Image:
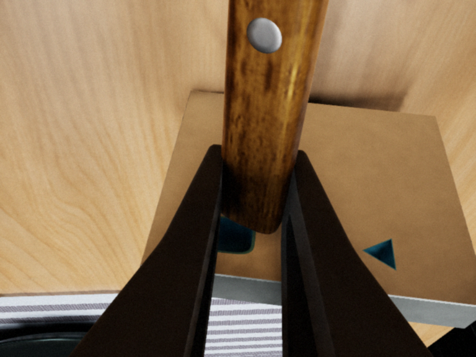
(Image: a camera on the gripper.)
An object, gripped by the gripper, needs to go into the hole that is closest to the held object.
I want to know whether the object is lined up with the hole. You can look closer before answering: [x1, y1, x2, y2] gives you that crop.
[150, 10, 430, 290]
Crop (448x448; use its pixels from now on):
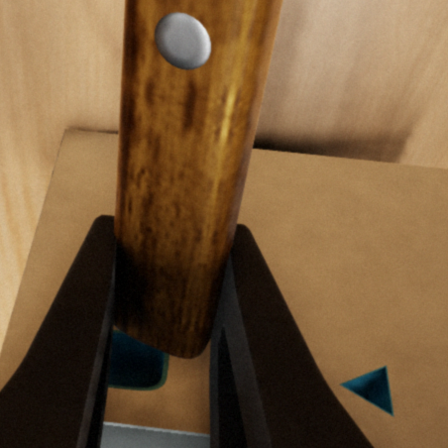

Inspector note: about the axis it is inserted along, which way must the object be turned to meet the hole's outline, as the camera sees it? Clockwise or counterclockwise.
counterclockwise

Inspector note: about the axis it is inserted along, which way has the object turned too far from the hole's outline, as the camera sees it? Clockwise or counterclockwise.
clockwise

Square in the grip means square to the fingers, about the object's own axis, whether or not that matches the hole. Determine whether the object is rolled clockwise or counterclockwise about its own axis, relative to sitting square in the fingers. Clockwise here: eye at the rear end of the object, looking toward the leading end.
clockwise

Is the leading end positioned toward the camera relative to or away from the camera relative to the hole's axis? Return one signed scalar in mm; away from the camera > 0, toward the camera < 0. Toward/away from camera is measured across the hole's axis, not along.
-1

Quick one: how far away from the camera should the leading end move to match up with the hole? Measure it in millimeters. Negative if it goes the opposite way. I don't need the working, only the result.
1

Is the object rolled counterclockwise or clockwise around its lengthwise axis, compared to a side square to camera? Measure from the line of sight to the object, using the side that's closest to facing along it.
clockwise
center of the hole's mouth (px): [113, 358]
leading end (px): [161, 332]
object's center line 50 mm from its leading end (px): [193, 76]
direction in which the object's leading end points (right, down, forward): [-0.05, 0.63, 0.77]
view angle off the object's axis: 34 degrees
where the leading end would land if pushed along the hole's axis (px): [157, 364]
